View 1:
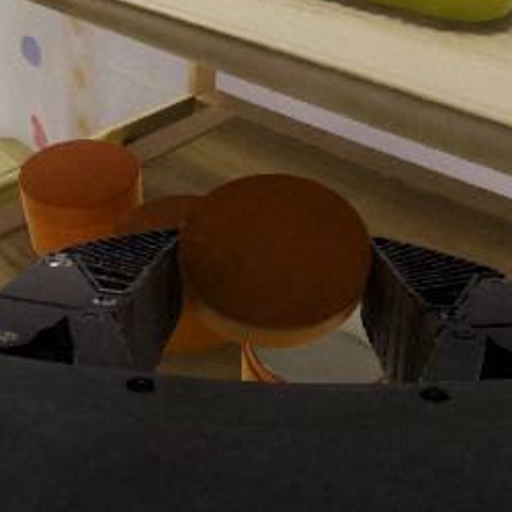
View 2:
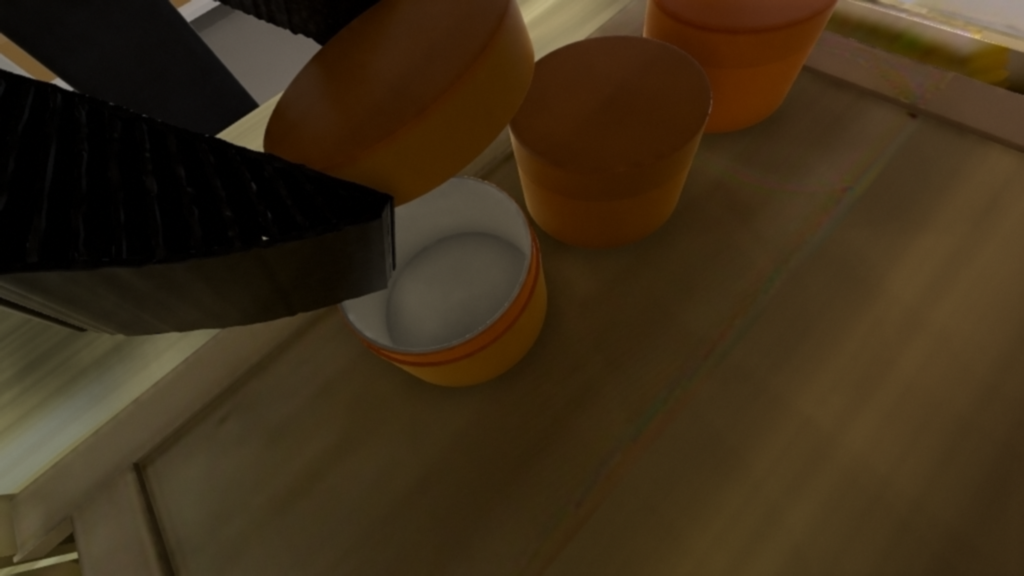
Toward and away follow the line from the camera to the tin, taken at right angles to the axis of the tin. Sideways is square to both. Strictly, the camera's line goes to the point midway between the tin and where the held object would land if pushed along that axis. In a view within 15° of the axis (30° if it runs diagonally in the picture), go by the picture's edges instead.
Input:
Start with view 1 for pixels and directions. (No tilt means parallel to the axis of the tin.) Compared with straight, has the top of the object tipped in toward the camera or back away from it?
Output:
It has tipped 14.7 degrees in toward the camera.
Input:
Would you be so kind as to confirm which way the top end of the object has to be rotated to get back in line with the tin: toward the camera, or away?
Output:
Away
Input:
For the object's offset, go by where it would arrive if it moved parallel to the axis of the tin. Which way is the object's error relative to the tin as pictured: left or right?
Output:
Left
